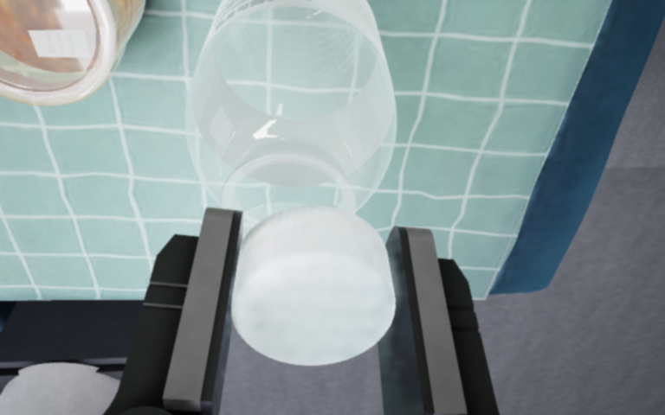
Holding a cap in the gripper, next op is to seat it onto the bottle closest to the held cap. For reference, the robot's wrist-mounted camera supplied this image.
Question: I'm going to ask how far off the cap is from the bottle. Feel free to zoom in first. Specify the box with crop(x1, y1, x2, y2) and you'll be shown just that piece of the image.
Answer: crop(160, 95, 480, 415)
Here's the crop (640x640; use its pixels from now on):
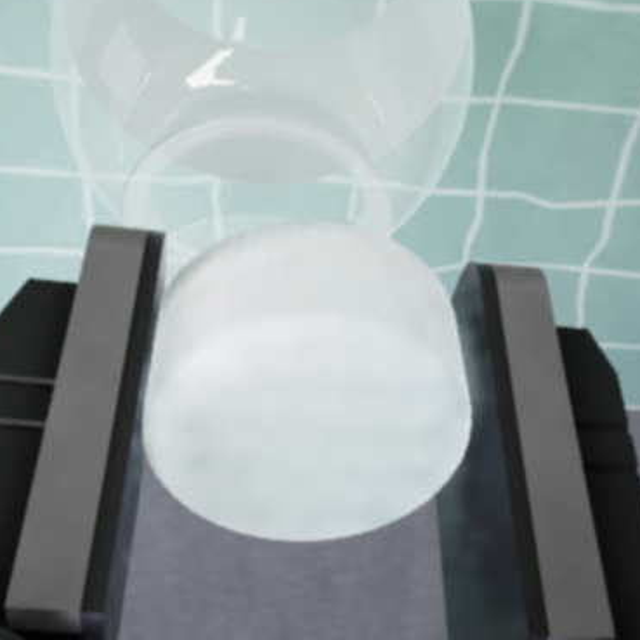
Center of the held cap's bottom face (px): [305, 340]
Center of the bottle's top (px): [253, 310]
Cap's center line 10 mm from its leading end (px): [307, 413]
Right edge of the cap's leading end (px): [454, 340]
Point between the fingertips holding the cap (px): [309, 352]
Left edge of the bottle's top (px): [126, 308]
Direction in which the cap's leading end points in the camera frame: [-0.05, -0.59, 0.81]
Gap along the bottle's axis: 5.1 mm
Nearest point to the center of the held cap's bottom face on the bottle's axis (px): [252, 345]
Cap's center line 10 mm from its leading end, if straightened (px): [305, 418]
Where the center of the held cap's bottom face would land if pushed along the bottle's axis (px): [304, 304]
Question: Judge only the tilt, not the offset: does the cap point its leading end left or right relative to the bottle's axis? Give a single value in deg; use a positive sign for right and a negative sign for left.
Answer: -0.7
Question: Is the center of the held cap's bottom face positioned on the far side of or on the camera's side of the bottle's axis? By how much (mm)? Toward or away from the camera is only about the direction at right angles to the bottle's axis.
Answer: 0.9 mm to the camera's side
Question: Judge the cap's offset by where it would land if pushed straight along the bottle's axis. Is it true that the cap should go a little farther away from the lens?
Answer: Yes
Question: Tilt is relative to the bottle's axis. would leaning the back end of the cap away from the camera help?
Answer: yes
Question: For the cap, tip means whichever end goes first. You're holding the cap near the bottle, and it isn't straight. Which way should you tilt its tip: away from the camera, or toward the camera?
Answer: toward
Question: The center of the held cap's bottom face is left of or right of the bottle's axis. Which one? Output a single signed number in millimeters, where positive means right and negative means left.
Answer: 5.3
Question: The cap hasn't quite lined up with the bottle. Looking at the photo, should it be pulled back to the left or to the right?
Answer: It should be pulled back to the left.
